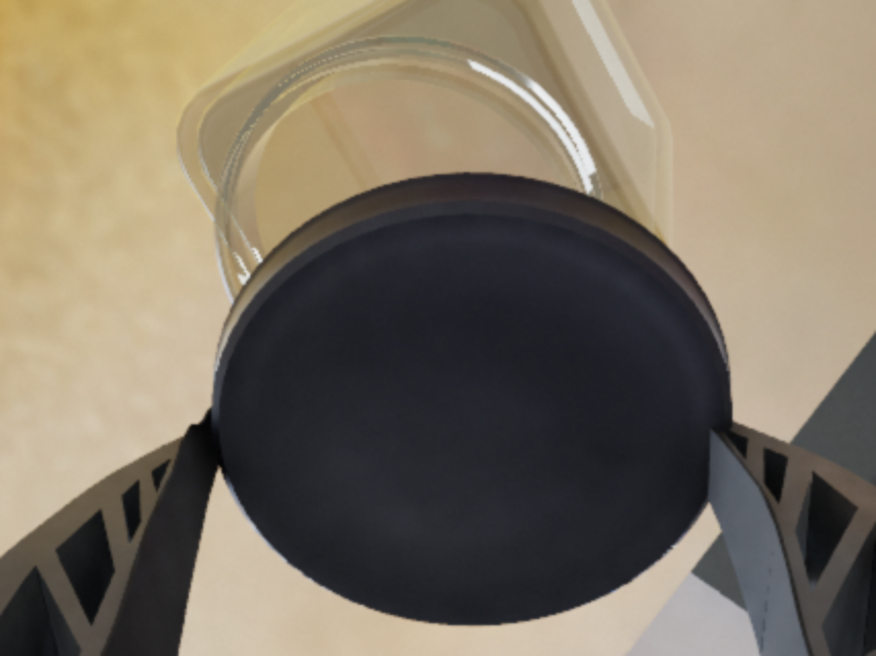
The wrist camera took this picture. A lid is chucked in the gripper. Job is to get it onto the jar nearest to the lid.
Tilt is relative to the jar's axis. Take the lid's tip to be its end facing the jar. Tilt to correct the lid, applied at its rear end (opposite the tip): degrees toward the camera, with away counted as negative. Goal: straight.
4°

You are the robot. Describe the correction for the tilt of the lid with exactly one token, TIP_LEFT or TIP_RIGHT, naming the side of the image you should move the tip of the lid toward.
TIP_RIGHT

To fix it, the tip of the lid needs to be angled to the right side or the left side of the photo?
It needs to be angled to the right side.

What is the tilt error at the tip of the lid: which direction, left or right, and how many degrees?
Left, 9°

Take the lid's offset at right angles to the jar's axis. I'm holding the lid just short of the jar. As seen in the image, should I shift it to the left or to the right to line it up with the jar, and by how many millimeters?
To the left, 18.4 mm

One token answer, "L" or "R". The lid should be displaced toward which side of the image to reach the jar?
L
